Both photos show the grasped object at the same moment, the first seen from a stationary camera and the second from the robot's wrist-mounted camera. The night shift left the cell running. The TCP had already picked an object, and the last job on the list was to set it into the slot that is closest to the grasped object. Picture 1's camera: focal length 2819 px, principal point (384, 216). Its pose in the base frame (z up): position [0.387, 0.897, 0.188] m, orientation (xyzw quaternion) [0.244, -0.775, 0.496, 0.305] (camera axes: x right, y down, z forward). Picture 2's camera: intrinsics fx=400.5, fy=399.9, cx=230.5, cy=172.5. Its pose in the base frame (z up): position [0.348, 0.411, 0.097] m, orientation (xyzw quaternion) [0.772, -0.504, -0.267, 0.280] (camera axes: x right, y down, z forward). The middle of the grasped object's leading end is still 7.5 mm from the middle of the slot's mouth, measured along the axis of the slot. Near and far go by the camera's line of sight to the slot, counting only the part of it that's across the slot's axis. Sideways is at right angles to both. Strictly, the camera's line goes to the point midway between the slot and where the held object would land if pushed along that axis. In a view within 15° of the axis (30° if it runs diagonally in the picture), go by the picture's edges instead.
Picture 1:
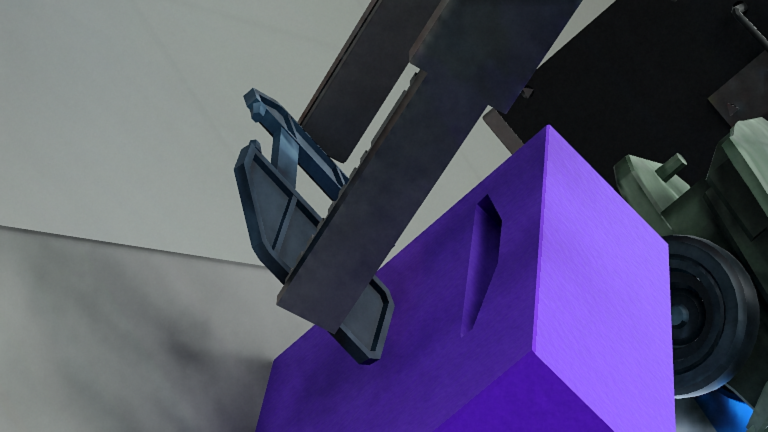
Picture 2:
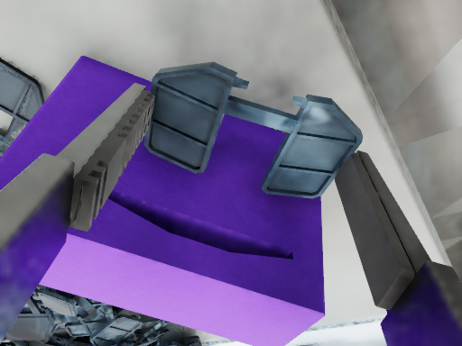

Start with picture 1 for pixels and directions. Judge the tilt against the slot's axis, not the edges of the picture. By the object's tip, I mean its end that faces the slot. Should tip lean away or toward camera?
toward

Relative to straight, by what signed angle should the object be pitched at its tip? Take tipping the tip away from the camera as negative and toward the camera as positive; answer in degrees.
+7°

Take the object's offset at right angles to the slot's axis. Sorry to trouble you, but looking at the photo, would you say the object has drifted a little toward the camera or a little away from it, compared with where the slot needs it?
away

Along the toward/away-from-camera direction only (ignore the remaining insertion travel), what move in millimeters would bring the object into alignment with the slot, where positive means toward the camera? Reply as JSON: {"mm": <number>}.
{"mm": 12}

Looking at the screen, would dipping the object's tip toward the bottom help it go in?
No

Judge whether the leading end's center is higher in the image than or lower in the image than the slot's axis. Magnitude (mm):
18 mm lower

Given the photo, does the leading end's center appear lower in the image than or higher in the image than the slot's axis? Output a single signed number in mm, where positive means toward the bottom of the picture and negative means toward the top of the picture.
+18
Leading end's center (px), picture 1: (383, 283)
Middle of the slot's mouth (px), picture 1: (484, 254)
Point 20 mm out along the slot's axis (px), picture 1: (413, 184)
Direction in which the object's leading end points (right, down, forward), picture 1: [0.64, 0.69, 0.34]
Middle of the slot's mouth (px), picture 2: (202, 231)
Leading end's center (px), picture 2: (232, 177)
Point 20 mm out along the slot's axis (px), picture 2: (222, 195)
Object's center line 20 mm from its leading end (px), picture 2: (248, 139)
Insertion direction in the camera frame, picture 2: [-0.35, 0.63, 0.69]
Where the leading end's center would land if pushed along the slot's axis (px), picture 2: (225, 189)
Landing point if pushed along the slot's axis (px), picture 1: (409, 308)

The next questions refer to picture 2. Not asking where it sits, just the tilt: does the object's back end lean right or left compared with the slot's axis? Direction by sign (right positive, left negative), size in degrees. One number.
-4

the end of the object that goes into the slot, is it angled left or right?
right
